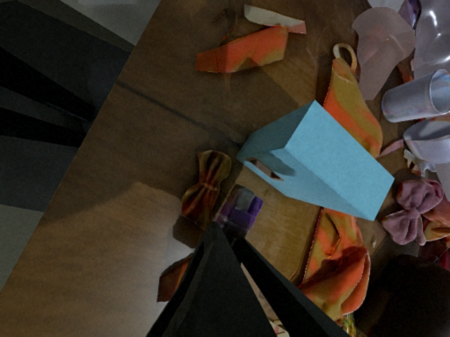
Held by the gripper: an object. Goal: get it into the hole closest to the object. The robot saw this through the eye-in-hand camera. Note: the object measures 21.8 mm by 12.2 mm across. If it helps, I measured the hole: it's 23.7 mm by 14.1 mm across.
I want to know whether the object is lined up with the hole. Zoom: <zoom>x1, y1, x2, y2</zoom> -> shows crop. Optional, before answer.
<zoom>190, 130, 320, 260</zoom>
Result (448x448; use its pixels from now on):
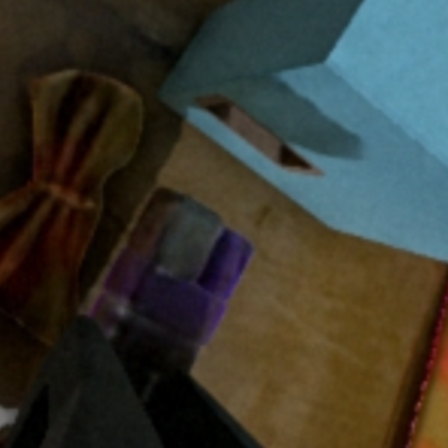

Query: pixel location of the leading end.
(208,210)

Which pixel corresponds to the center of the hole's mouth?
(256,136)

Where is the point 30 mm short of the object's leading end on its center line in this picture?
(135,347)

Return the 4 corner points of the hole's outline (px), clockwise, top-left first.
(201,105), (229,102), (316,169), (279,165)

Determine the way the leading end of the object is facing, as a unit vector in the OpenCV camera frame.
[0.49, -0.86, 0.14]

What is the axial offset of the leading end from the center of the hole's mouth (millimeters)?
19.5 mm

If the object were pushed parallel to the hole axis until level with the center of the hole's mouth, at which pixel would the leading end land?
(259,131)

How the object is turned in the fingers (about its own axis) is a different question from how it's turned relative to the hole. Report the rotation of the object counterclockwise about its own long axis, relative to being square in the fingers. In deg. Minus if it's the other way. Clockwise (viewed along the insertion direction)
-11

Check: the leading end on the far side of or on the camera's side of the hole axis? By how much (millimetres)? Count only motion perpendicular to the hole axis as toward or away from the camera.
Unclear from this view: probably between 9.0 mm to the camera's side and 2.0 mm to the far side. A closer look or another angle would help.

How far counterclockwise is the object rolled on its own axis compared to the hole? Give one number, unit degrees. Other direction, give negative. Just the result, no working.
-12

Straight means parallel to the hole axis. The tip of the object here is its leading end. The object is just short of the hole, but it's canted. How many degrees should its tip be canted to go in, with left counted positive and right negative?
-4°

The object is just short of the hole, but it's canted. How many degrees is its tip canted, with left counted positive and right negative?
+4°

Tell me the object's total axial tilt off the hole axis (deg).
4°
